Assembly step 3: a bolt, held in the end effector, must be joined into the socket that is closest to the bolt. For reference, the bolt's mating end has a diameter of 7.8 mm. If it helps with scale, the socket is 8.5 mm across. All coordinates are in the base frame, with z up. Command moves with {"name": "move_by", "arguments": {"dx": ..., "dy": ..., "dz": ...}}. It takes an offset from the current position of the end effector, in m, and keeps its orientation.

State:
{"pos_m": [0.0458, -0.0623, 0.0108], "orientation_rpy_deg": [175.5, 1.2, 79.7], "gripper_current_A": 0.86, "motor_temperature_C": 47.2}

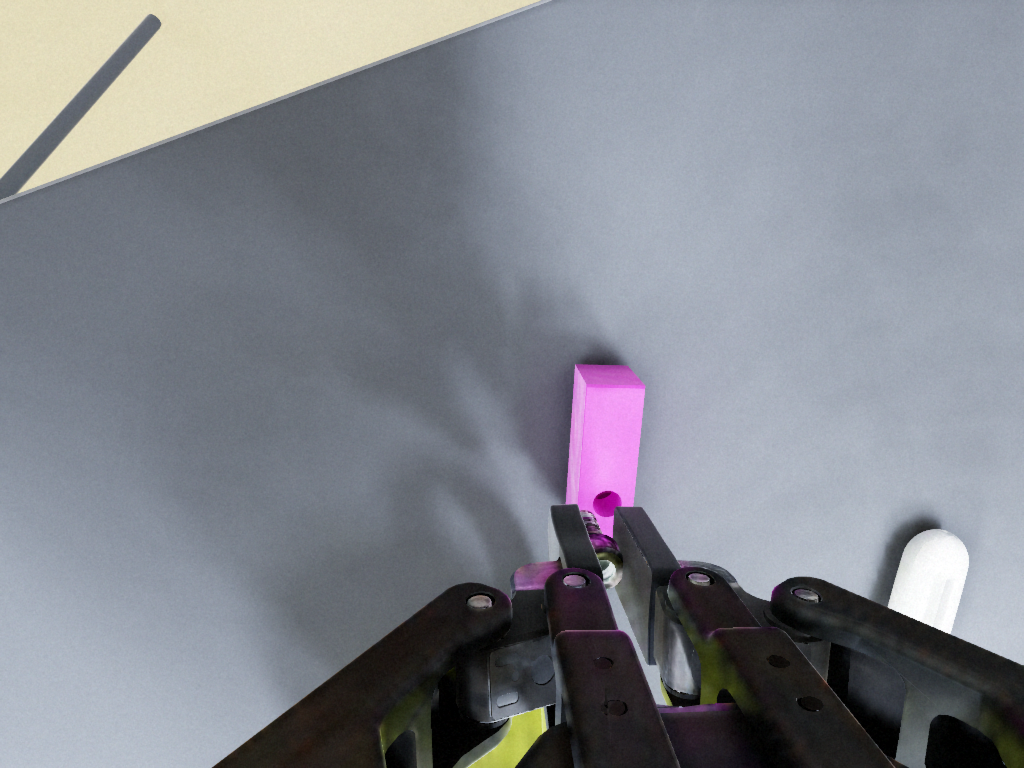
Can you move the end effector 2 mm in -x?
{"name": "move_by", "arguments": {"dx": -0.0020, "dy": 0.0000, "dz": 0.0000}}

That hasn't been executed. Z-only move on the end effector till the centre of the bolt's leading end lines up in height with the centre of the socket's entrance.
{"name": "move_by", "arguments": {"dx": 0.0000, "dy": 0.0000, "dz": -0.0051}}
